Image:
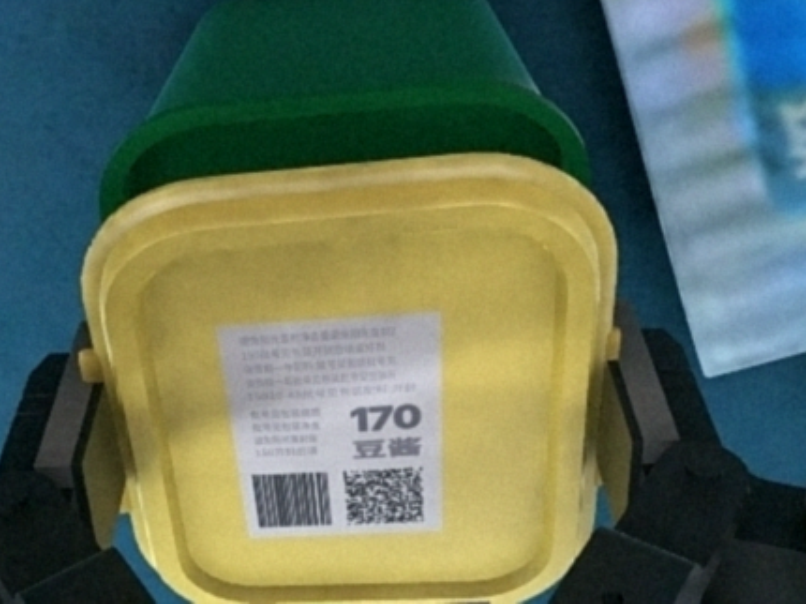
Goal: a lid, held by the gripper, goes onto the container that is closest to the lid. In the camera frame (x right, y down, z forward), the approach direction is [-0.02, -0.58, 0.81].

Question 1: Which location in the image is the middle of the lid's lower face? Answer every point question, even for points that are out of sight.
(354, 408)
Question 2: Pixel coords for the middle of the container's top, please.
(351, 339)
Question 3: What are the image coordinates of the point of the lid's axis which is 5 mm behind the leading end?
(355, 433)
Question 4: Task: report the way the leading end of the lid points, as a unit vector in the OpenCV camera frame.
[-0.03, -0.59, 0.80]
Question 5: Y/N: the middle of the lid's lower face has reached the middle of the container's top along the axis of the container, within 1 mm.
no
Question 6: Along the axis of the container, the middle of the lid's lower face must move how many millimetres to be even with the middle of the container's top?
10.6 mm
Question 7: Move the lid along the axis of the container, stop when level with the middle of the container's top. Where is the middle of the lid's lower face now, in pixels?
(354, 359)
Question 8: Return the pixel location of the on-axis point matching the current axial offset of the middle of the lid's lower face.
(351, 387)
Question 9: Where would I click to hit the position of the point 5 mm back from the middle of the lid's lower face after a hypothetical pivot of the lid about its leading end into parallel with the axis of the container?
(354, 432)
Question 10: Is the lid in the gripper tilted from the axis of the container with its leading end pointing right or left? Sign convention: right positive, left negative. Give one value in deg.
-0.3
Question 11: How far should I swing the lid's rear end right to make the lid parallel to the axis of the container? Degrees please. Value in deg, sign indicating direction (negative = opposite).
-0.3
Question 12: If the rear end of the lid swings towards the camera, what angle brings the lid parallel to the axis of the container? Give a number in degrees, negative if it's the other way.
+0.9
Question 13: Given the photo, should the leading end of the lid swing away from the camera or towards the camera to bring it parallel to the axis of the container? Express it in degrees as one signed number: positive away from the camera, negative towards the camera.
+0.9
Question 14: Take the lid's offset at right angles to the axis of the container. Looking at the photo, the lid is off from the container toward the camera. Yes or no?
No
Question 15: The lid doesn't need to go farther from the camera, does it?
No, it doesn't.
